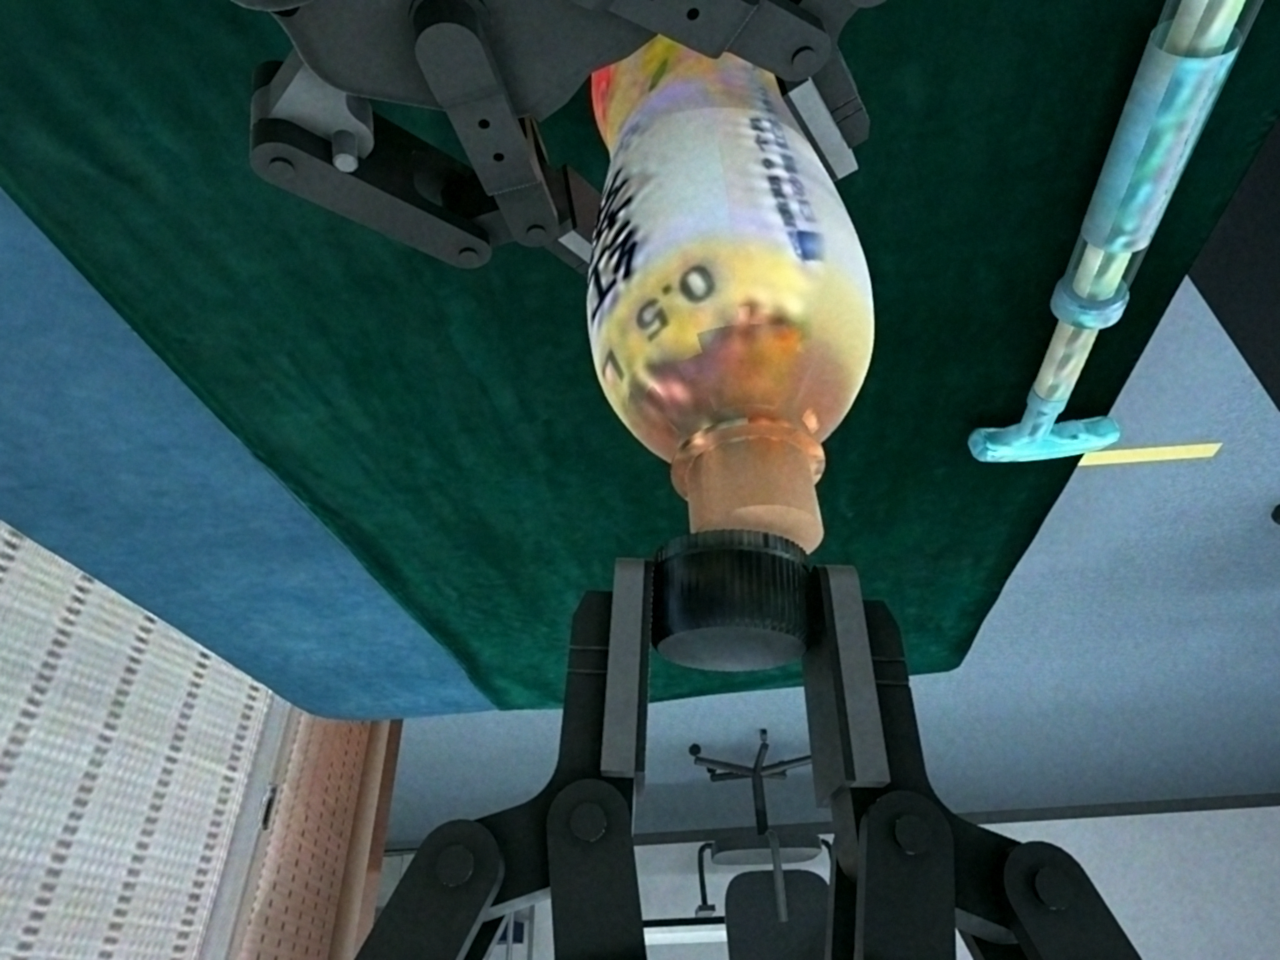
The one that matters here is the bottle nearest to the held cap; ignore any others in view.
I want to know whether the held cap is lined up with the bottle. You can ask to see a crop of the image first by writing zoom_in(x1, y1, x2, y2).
zoom_in(540, 420, 840, 720)
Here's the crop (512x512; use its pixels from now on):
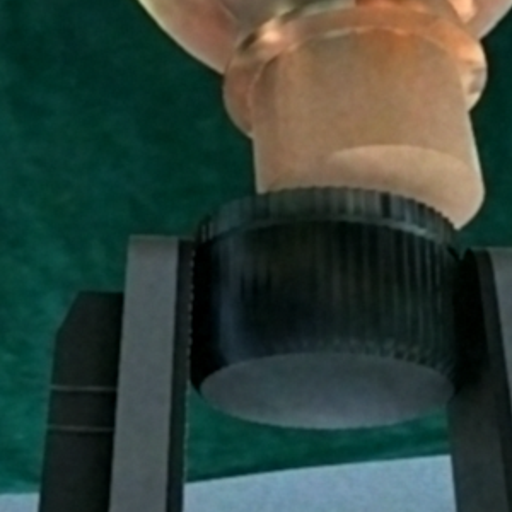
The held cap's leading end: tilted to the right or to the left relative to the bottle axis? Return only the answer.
Right
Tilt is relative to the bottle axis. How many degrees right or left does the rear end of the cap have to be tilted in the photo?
4° right.
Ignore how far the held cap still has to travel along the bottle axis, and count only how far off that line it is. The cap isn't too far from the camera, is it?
Yes, it is.
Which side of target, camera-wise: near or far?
Far.
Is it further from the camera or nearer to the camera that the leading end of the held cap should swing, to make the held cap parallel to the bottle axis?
Further
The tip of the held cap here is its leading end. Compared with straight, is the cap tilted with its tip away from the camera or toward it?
It's tilted with its tip toward the camera.
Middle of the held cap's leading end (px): (322, 244)
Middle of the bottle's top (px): (370, 205)
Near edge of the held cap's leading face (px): (311, 185)
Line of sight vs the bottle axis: 60°
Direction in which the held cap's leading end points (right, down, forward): [0.04, -0.87, 0.50]
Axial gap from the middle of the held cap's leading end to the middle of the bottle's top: 2.6 mm
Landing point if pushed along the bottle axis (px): (320, 224)
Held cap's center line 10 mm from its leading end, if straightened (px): (331, 326)
